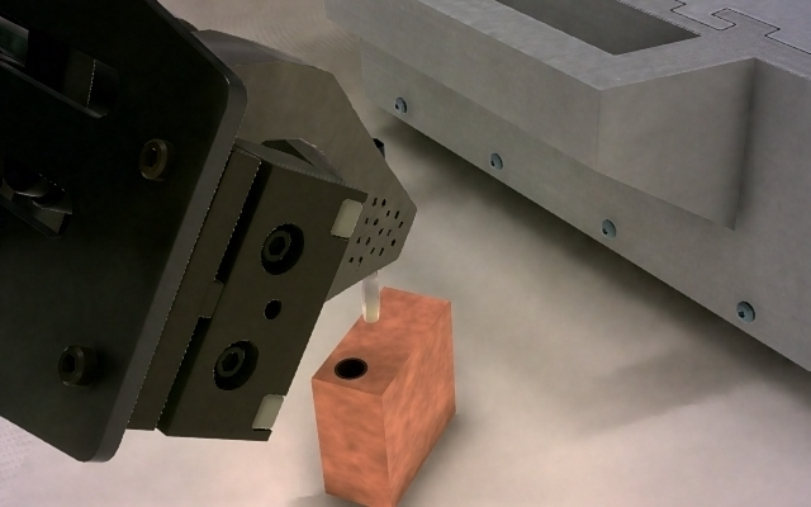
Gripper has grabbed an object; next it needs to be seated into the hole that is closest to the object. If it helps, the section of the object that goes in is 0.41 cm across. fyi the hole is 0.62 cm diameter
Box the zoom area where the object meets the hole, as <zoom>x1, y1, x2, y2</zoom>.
<zoom>300, 250, 450, 400</zoom>
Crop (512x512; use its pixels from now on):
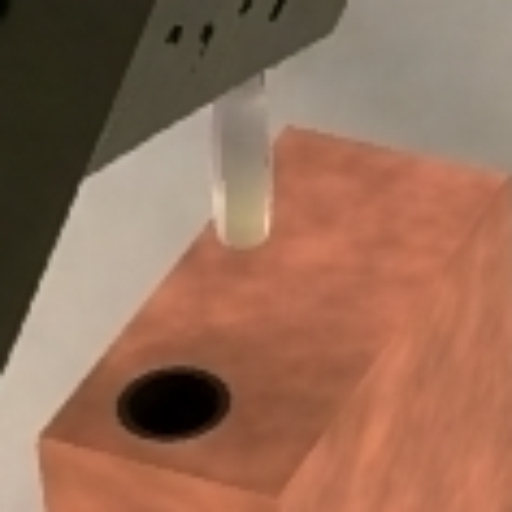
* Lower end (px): (242, 240)
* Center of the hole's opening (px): (173, 403)
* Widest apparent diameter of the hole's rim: 94 px
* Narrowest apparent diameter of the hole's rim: 60 px
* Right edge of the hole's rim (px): (221, 399)
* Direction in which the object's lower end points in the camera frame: [0.00, 0.86, 0.52]
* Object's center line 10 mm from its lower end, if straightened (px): (231, 116)
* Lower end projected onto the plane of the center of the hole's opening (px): (253, 358)
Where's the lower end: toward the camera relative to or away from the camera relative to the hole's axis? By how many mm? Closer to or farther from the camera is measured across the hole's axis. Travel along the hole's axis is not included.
Away, 3.9 mm
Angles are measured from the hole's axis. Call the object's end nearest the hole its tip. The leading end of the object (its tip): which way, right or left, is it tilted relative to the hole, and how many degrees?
Left, 4°
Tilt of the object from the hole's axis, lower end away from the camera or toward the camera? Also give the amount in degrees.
Toward, 3°
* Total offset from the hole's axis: 6.8 mm
